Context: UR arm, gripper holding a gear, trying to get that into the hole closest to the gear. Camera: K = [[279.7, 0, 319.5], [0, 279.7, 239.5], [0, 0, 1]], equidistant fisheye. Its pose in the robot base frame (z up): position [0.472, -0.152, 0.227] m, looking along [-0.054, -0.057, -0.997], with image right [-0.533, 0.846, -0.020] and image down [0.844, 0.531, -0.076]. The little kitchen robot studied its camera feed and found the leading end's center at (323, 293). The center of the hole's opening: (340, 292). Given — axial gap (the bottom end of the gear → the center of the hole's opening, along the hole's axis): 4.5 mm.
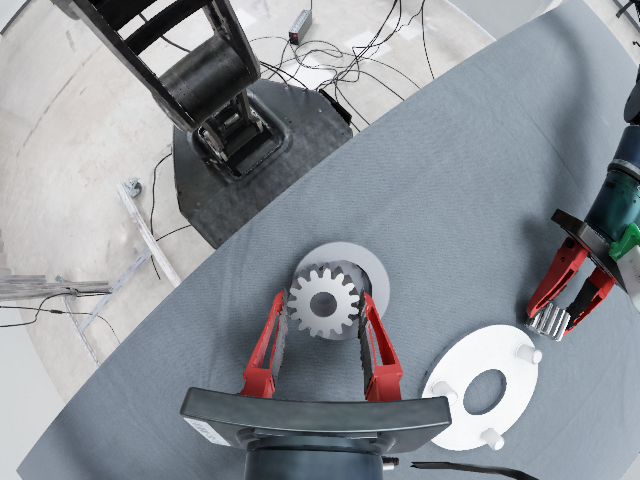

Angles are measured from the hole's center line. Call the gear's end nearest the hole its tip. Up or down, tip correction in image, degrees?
Down 8°
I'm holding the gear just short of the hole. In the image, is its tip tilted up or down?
Up
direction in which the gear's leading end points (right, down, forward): [0.01, -0.06, 1.00]
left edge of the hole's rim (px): (308, 292)
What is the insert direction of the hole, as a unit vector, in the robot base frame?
[0.00, 0.00, -1.00]
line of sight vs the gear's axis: 15 deg
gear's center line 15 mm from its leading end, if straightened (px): (323, 296)
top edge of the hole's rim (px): (340, 259)
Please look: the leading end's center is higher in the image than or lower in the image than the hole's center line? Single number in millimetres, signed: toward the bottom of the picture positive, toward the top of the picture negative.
0.6
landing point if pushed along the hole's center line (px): (323, 292)
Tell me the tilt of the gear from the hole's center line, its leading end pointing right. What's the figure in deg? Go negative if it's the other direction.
-1
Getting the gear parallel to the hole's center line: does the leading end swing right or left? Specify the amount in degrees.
1 deg right
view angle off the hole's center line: 7 deg
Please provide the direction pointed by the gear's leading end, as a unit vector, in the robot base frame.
[-0.11, -0.08, -0.99]
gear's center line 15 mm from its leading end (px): (323, 299)
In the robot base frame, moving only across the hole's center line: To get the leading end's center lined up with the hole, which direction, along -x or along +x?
-x
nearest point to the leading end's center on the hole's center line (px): (341, 292)
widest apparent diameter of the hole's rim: 64 px
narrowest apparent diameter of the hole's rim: 63 px
